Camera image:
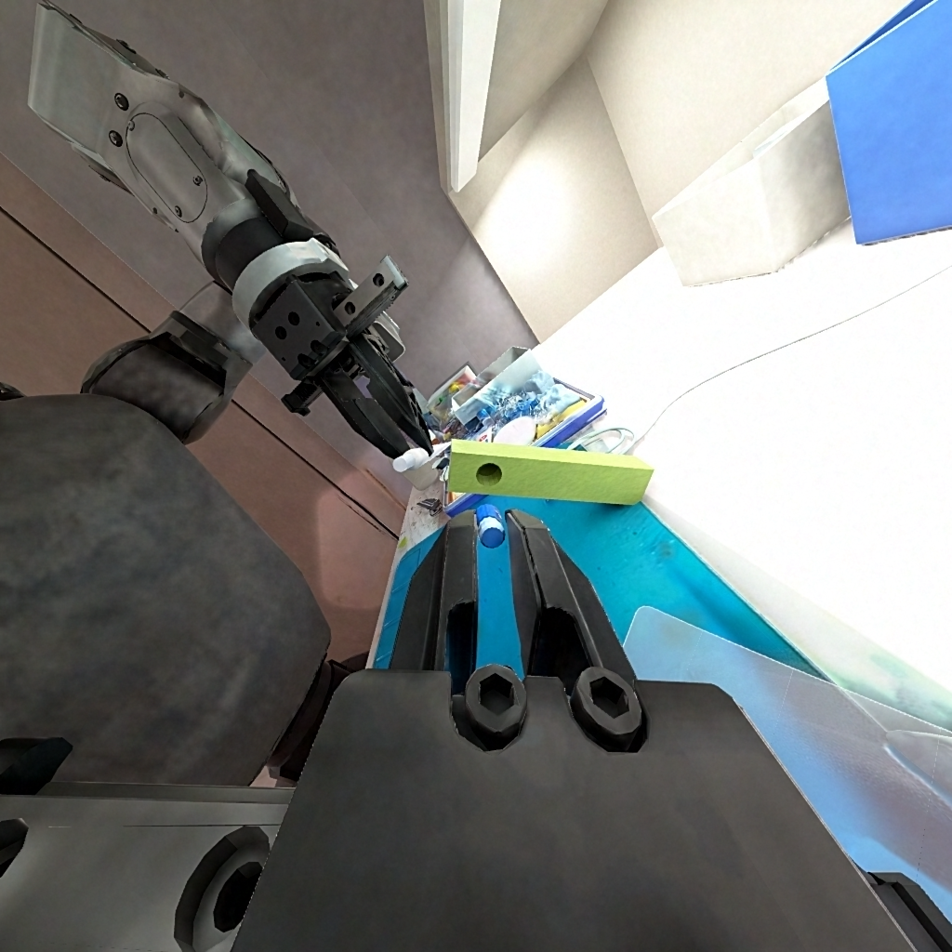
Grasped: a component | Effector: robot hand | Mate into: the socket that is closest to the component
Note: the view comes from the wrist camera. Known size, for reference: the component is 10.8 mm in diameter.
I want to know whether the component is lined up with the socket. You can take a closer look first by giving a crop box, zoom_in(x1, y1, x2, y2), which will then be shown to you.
zoom_in(400, 450, 550, 600)
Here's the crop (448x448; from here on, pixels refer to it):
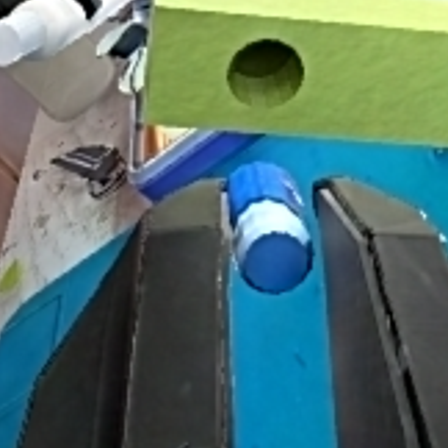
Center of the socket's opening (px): [265, 74]
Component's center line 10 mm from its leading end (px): [267, 229]
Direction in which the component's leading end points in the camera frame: [-0.07, -0.23, 0.97]
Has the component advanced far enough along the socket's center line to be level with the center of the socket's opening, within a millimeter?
No
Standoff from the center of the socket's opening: 28 mm
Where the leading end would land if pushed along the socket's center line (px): [239, 102]
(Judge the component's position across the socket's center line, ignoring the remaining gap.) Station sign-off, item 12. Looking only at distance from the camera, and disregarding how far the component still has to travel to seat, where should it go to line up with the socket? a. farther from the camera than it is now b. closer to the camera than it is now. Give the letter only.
b
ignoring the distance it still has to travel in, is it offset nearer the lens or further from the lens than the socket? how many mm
further from the lens, 4 mm
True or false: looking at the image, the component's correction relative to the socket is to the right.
True
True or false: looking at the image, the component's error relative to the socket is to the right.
False
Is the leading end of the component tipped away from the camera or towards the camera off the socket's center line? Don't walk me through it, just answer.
Away
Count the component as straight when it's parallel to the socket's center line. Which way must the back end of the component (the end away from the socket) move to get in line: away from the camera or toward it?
Away from the camera
